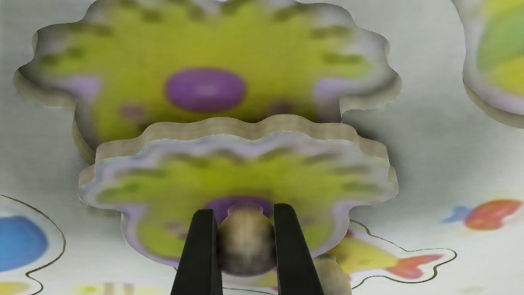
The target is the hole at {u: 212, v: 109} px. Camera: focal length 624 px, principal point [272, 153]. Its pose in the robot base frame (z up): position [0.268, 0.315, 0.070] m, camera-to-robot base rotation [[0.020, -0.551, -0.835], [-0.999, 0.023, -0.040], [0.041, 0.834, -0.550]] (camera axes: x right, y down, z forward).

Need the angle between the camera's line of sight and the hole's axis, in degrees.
53
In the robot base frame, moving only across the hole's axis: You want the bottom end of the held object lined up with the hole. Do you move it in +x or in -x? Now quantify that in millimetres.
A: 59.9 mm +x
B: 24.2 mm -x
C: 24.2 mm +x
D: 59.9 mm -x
C
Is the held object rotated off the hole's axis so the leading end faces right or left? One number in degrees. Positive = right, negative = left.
-1
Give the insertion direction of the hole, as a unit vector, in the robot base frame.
[0.00, 0.00, -1.00]
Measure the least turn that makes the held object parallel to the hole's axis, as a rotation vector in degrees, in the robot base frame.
[-1, 0, 0]
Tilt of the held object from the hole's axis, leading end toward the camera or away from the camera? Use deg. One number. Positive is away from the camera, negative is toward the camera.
0
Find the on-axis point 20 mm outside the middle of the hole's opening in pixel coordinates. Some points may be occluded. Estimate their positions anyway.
[210, 215]
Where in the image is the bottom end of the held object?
[240, 195]
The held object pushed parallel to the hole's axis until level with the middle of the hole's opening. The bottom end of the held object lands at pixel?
[239, 182]
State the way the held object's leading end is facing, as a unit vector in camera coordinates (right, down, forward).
[-0.06, -0.83, 0.55]
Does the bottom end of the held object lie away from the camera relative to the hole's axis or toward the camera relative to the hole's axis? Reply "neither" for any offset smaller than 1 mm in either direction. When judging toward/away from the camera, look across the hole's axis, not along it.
away
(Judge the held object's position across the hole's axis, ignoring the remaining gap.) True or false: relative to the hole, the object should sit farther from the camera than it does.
False
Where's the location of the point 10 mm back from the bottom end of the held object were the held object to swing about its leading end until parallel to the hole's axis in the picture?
[240, 241]
